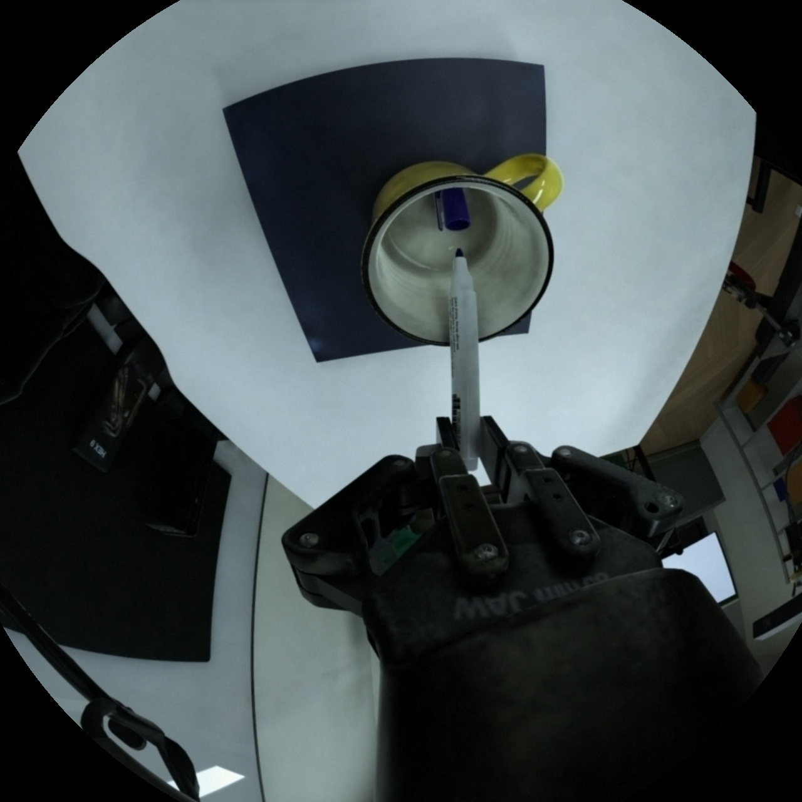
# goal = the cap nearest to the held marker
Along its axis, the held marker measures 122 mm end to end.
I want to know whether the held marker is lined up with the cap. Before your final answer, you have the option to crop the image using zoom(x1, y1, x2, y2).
zoom(410, 200, 510, 300)
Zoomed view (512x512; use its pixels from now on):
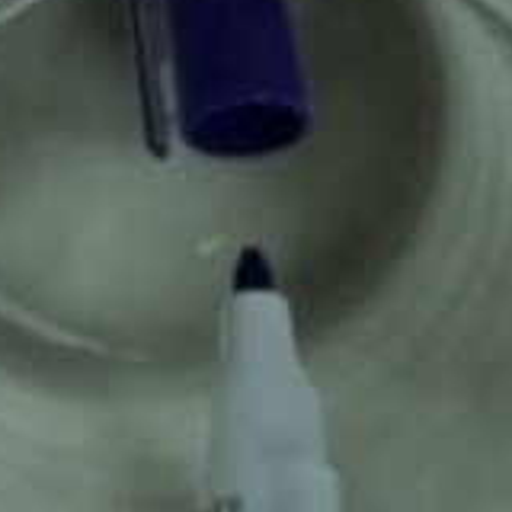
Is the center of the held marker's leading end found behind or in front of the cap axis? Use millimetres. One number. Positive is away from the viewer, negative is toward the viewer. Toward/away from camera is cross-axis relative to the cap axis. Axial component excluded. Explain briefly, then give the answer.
Leading end at (250, 247), cap at (247, 130)
Gap along the axis ≈ 16.9 mm
Pushed straight in, it lands at (229, 118)
Its miss has a component of 13.9 px toward the viewer
Scale that way ≈ 3.95 px/mm
Offset = 13.9 / 3.95 = 3.5 mm
So: -3.5
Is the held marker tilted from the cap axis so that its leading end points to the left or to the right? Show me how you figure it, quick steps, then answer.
Leading end at (250, 247)
30 mm back along its center line: (267, 493)
If it were straight, that would be at (286, 499)
The difference has a component of 18.4 px to the left
At about 9.36 px/mm, that's 18.4 / 9.36 = 2.0 mm
Its tail end leans asin(2.0 / 30) = 4° that way, so its leading end points to the right
So: right
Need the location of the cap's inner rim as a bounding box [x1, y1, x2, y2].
[191, 103, 304, 155]
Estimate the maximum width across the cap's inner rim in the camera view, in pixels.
114
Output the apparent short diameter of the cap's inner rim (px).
51
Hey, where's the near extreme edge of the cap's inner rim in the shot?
(243, 103)
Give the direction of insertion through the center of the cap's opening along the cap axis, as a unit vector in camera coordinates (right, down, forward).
[-0.09, -0.99, -0.05]
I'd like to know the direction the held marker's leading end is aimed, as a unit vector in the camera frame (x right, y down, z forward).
[-0.01, -1.00, 0.02]
